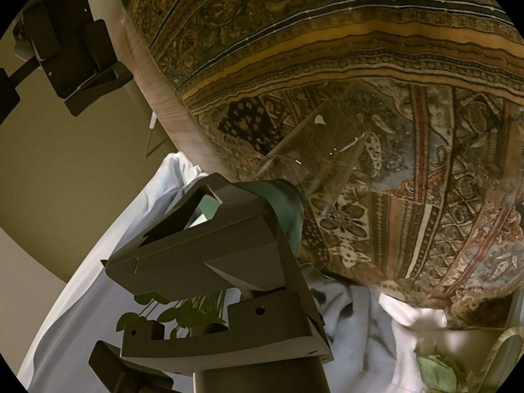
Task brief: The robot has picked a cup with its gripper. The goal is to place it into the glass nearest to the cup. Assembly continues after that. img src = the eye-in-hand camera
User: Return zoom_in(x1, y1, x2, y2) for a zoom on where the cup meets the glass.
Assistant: zoom_in(240, 100, 390, 250)
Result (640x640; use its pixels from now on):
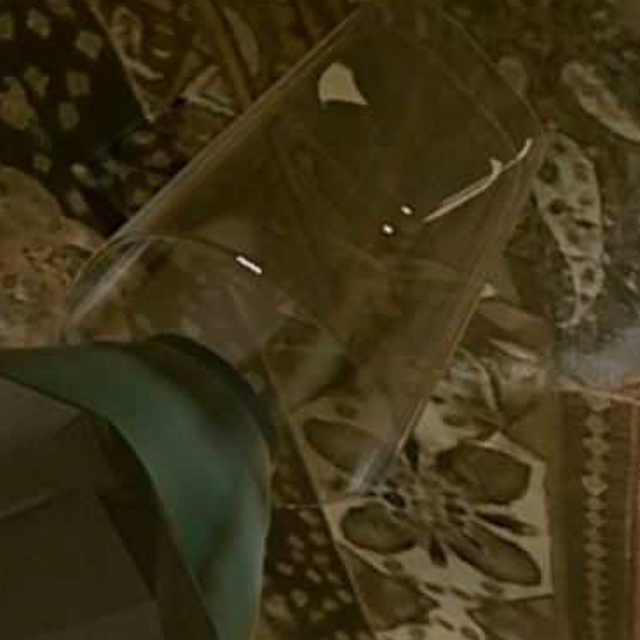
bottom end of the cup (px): x=205, y=408
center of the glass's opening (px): x=220, y=385
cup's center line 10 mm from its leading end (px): x=169, y=443
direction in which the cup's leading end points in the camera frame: [0.68, -0.60, 0.42]
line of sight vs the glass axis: 58°
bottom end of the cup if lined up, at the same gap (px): x=199, y=415
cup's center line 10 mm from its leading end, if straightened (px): x=175, y=449
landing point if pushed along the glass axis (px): x=227, y=379

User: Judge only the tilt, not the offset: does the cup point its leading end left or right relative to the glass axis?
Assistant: right

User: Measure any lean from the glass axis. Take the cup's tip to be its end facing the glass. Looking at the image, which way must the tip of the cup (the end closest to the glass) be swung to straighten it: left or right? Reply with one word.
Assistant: left

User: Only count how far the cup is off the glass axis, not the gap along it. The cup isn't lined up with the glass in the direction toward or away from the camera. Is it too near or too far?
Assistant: Too near

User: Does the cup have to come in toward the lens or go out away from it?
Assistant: out

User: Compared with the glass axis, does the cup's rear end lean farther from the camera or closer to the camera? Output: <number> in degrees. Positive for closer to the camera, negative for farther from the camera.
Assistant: 1
